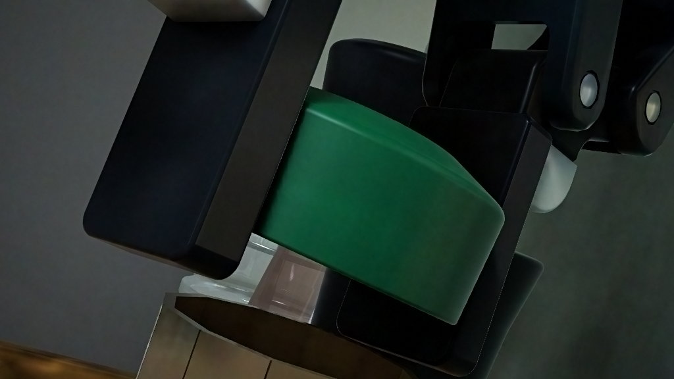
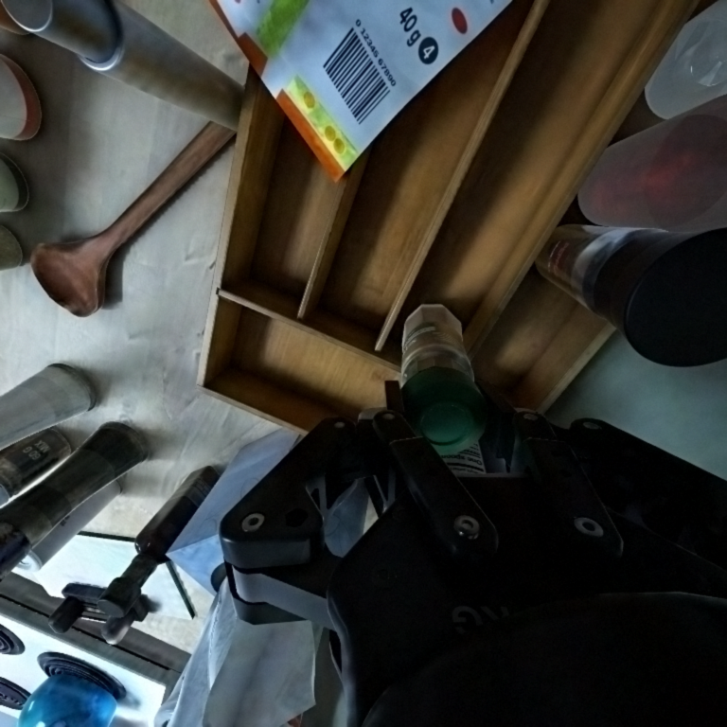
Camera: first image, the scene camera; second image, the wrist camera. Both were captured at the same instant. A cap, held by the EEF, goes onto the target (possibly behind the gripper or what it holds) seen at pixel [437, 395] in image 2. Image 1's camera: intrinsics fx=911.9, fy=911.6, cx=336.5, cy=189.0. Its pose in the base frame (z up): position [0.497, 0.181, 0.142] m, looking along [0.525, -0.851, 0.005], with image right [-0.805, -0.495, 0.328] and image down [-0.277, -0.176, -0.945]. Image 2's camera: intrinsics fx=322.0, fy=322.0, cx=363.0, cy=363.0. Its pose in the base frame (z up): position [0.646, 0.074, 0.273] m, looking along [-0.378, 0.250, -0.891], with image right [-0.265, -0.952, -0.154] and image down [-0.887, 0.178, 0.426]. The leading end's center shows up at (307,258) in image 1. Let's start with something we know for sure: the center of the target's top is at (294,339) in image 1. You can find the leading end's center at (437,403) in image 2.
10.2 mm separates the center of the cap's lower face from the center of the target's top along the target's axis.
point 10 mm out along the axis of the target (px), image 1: (320,264)
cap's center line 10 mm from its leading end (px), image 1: (340,187)
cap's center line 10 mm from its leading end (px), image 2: (441,414)
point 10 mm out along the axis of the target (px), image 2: (438,406)
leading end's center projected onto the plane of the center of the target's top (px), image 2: (436,392)
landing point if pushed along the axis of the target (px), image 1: (281,334)

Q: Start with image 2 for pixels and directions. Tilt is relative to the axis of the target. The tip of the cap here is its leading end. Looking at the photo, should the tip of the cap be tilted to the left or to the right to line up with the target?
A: To the right.

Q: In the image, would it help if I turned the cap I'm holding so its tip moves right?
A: Yes

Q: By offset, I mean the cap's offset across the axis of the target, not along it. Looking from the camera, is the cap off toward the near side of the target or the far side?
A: Near side

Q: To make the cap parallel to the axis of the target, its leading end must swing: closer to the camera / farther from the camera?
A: farther

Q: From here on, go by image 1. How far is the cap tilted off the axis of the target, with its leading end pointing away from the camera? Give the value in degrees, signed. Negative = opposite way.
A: -4

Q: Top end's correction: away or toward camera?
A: toward

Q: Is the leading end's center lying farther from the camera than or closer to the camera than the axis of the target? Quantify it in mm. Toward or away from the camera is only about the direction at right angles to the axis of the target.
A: 0.9 mm farther
